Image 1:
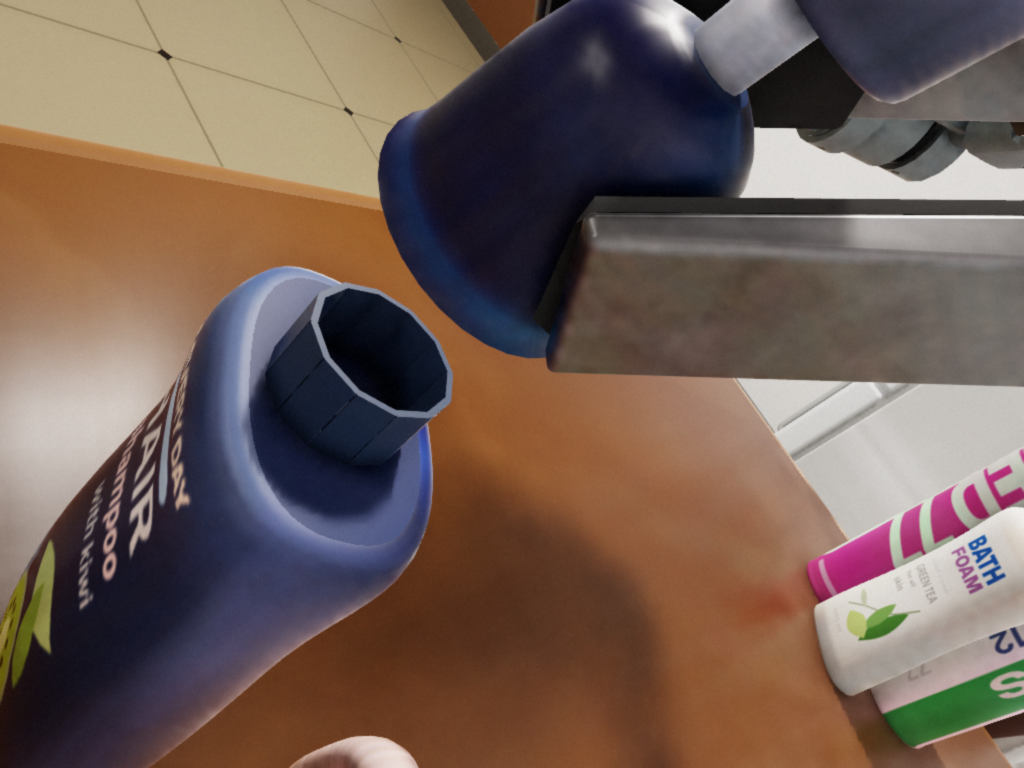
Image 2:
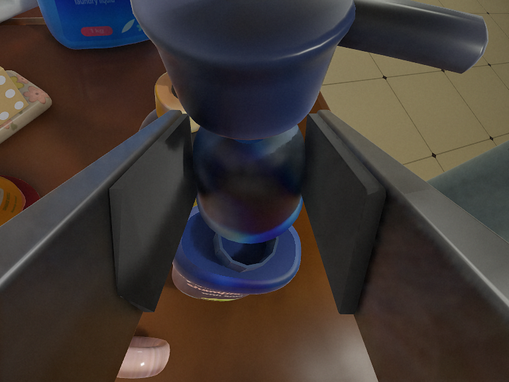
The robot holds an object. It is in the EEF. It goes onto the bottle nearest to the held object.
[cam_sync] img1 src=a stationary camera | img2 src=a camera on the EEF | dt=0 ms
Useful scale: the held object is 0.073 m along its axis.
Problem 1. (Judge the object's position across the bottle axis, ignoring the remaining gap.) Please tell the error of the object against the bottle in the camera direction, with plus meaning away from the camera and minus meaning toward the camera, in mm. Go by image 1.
-12.3 mm

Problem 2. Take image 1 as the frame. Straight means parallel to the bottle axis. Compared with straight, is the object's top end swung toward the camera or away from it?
The top end is swung toward the camera.

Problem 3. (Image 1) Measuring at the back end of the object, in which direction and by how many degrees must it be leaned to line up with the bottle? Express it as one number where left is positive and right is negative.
+7.5°

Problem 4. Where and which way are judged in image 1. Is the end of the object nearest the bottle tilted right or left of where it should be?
left

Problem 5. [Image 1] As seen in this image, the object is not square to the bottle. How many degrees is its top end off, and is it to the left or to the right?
7.5 degrees, to the right
